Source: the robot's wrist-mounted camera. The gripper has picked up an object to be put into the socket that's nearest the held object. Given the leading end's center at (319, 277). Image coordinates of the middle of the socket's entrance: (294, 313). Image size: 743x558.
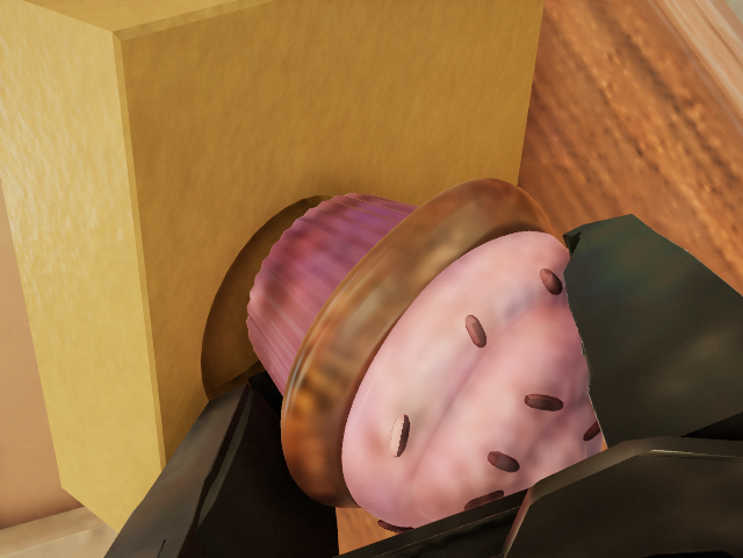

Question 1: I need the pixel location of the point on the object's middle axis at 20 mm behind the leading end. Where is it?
(410, 343)
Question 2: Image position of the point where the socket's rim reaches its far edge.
(350, 339)
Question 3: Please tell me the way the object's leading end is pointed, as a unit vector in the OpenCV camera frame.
[-0.70, -0.48, 0.53]
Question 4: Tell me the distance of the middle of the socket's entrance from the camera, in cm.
14.3 cm
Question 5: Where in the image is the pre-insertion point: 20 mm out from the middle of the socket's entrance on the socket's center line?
(392, 364)
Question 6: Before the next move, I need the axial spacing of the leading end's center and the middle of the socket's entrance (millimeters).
2.3
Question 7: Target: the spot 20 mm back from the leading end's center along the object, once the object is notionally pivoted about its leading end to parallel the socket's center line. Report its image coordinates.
(421, 327)
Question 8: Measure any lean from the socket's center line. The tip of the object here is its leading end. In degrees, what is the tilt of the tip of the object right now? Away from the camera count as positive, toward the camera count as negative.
+2°
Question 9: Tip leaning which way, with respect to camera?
Away from the camera.
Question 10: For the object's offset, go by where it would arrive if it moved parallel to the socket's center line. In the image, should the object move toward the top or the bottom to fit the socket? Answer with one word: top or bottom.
bottom
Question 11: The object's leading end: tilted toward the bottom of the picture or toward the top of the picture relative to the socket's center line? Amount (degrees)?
8° up
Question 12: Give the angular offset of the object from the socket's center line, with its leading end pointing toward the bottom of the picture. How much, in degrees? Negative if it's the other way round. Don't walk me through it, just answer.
-8
